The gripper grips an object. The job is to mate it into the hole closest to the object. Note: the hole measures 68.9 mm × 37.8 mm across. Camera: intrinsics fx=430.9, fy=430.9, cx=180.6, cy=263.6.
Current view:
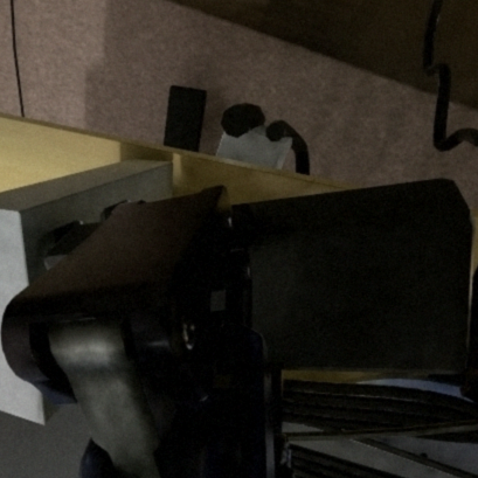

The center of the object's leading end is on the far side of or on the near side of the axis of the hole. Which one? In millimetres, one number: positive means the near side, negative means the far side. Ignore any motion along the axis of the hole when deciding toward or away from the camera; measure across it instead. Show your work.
Leading end at [82, 295], hole at [66, 291]
Gap along the axis ≈ 12.3 mm
Pushed straight in, it lands at [61, 291]
Its miss has a component of 5.4 px to the near side
Scale that way ≈ 1.14 px/mm
Offset = 5.4 / 1.14 = 4.7 mm
Answer: 4.7
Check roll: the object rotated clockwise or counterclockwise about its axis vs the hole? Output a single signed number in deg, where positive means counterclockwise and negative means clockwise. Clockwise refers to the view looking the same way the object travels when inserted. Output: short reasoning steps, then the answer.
Across its leading end, its midline runs from [57, 240] to [103, 343]
Matched to the hole, that would run from [65, 235] to [97, 351]
So it's rolled about 12° counterclockwise
Answer: 12
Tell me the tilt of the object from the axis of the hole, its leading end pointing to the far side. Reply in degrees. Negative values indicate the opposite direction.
5
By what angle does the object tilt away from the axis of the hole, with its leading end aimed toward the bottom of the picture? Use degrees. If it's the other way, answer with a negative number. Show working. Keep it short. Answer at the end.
Leading end at [82, 295]
50 mm back along its center line: [174, 290]
If it were straight, that would be at [175, 314]
The difference has a component of 22.6 px toward the top of the picture
At about 2.23 px/mm, that's 22.6 / 2.23 = 10.1 mm
Its back end leans asin(10.1 / 50) = 12° that way, so its leading end points toward the bottom of the picture
Answer: 12
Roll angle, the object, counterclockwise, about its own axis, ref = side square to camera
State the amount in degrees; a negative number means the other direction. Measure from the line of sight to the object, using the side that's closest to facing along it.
33
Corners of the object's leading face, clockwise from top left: [38, 257], [74, 225], [116, 325], [89, 364]
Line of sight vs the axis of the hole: 56°
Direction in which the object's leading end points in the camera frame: [-0.92, 0.07, 0.40]
